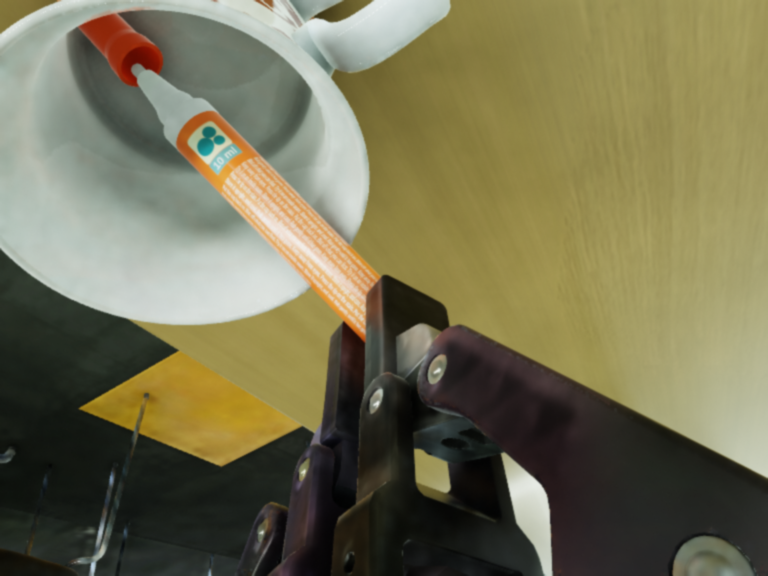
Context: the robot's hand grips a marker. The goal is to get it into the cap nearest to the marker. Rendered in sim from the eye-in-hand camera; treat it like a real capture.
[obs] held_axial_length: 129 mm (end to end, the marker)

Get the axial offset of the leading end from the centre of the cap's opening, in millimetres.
1.6

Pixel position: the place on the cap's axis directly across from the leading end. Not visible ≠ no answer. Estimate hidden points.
(144, 68)

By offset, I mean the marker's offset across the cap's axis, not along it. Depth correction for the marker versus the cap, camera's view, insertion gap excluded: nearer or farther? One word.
farther

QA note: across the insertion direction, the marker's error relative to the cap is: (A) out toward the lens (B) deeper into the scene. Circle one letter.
A

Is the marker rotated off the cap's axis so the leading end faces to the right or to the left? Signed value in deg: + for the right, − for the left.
0

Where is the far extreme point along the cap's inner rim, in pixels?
(152, 77)

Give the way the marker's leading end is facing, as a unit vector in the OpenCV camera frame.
[-0.70, -0.70, 0.12]

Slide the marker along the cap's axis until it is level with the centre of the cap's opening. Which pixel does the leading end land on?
(132, 64)

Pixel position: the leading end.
(135, 67)

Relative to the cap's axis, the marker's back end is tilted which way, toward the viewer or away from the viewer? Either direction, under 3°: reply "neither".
away

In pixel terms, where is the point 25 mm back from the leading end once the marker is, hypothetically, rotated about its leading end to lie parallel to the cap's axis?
(185, 118)

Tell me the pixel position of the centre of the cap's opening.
(141, 65)
